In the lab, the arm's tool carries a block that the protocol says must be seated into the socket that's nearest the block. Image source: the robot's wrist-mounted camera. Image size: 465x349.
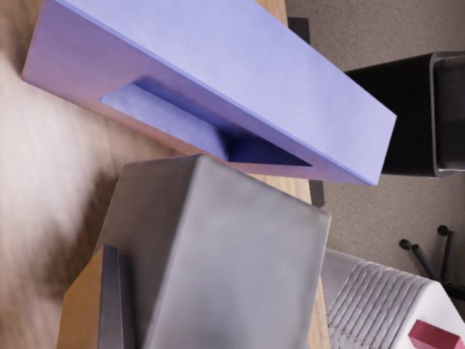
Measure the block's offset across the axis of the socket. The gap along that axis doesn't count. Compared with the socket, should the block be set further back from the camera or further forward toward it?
Further forward
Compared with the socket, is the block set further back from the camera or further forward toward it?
Further back
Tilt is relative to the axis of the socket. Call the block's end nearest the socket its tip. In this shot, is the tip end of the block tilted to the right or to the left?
It's tilted to the left.
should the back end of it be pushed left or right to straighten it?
left
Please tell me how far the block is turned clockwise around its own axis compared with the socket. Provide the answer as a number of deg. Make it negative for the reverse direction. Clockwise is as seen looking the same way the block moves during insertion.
4.2
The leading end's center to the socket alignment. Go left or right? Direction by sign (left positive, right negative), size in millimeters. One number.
13.9
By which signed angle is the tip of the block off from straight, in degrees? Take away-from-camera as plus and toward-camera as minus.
+5.3°
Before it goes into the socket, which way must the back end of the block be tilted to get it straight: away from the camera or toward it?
The back end must be tilted 5.3° away from the camera.
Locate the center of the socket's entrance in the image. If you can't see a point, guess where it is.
[200, 131]
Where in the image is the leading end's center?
[226, 187]
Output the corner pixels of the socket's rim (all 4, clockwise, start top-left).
[96, 99], [146, 73], [315, 166], [228, 162]
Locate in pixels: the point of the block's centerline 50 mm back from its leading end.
[184, 343]
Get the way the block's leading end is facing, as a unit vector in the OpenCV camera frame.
[0.25, -0.94, 0.23]
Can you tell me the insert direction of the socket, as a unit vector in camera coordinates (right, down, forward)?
[0.32, -0.94, 0.14]
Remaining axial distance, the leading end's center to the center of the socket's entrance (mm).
12.7 mm
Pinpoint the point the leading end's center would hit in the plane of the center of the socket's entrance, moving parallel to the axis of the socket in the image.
[238, 151]
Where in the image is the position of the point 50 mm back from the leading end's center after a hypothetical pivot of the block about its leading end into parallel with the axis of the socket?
[174, 336]
